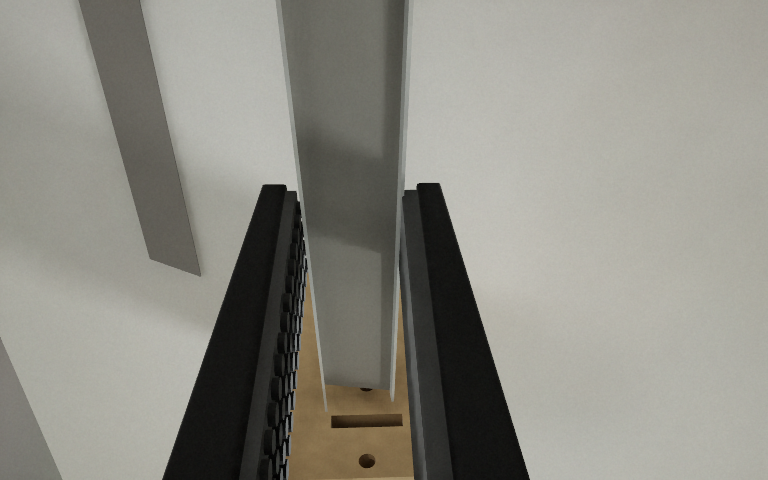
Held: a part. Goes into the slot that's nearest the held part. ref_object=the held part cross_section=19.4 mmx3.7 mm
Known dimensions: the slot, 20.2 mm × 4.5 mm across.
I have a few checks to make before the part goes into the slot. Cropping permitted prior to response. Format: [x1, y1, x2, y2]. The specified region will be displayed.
[250, 160, 570, 480]
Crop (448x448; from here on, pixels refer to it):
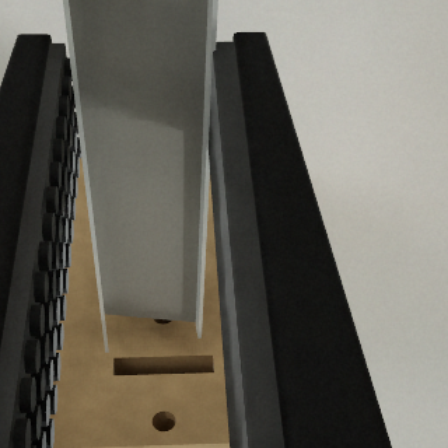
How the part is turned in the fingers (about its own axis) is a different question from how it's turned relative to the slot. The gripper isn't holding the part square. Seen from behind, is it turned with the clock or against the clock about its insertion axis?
It's turned against the clock.
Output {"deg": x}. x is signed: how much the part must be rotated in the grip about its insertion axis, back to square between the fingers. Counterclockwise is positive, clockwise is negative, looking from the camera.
{"deg": -8}
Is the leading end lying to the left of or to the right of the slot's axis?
Left
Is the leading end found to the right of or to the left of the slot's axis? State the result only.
Left
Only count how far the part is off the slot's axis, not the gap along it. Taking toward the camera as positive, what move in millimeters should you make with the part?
3.2 mm
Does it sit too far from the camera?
Yes.
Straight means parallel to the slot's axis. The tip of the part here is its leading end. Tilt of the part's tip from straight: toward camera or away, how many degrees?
Away, 14°
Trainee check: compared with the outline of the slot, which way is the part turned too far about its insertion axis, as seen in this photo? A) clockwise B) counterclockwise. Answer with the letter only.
B
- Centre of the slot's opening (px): (163, 365)
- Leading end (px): (152, 336)
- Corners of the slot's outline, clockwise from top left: (113, 357), (213, 355), (214, 372), (112, 375)
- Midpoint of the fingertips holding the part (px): (144, 105)
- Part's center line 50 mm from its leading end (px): (146, 179)
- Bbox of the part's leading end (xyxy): [104, 322, 200, 352]
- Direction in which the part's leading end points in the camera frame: [-0.01, 0.69, 0.72]
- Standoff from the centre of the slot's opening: 0.48 cm
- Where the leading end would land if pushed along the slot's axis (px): (153, 353)
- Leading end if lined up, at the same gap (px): (163, 348)
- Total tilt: 14°
